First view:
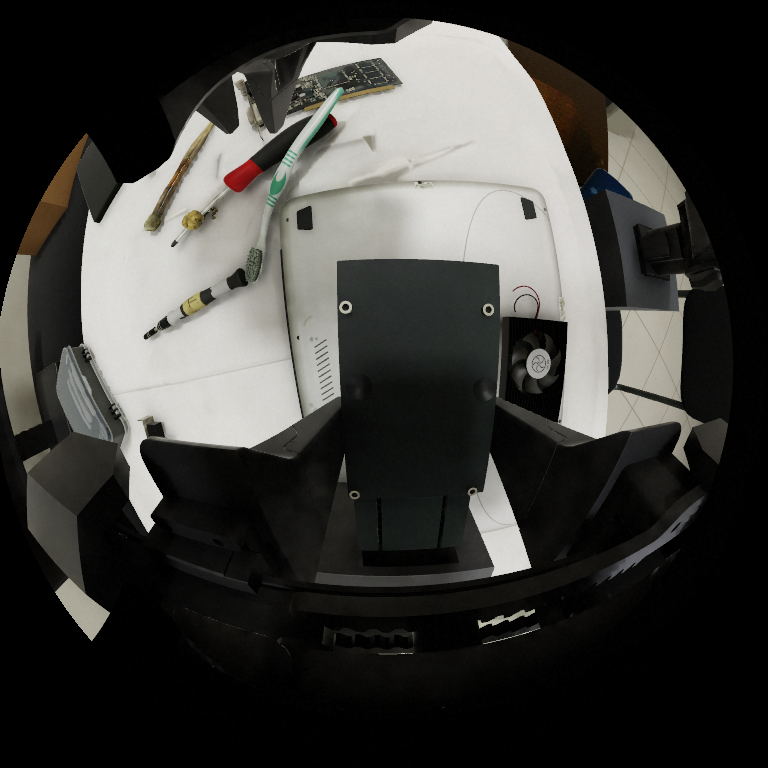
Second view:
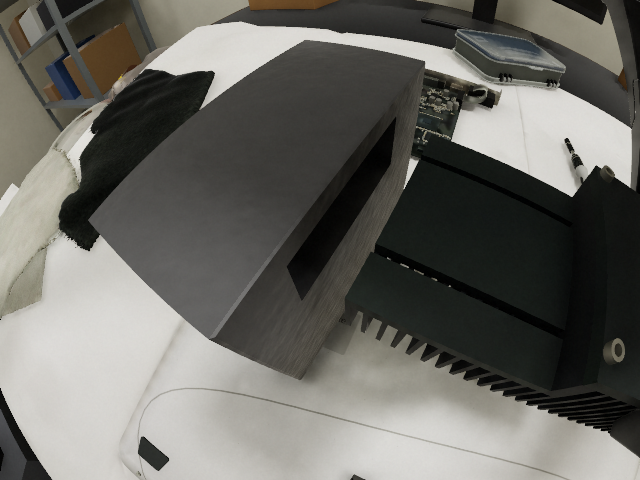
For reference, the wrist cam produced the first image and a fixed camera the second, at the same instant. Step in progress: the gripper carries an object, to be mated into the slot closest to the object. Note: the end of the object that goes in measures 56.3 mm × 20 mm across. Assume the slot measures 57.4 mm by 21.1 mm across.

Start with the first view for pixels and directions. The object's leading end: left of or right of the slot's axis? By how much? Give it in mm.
Left, 0.3 mm

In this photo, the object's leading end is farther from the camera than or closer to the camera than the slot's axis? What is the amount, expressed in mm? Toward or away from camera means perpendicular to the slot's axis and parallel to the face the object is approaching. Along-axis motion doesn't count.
Farther, 1.6 mm

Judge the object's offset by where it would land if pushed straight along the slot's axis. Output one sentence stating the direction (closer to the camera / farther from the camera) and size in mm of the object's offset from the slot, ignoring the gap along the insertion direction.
The object is 1.6 mm farther from the camera.

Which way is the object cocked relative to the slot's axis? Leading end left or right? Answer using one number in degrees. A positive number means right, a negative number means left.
1

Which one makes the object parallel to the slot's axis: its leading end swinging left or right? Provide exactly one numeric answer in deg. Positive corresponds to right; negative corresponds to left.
-1

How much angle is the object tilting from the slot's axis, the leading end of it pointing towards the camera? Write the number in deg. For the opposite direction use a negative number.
-1
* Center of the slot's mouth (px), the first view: (408, 553)
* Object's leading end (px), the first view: (409, 537)
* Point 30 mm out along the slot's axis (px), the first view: (411, 517)
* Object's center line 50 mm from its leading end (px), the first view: (412, 464)
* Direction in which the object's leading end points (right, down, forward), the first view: [0.01, 0.98, 0.22]
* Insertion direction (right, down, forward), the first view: [0.00, 0.98, 0.21]
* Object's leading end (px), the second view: (395, 221)
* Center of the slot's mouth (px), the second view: (354, 200)
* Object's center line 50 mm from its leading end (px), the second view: (555, 294)
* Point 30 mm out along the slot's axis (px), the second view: (457, 245)
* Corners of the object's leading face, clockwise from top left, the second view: (431, 134), (421, 179), (345, 323), (344, 298)
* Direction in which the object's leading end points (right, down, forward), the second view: [-0.86, -0.39, 0.34]
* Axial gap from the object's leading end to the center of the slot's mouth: 12.4 mm
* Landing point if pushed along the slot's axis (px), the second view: (354, 203)
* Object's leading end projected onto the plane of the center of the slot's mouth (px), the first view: (408, 551)

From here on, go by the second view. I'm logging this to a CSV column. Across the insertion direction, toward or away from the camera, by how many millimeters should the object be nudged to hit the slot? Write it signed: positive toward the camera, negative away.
1.4

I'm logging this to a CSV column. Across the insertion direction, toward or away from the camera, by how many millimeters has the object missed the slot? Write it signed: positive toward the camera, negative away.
-1.4
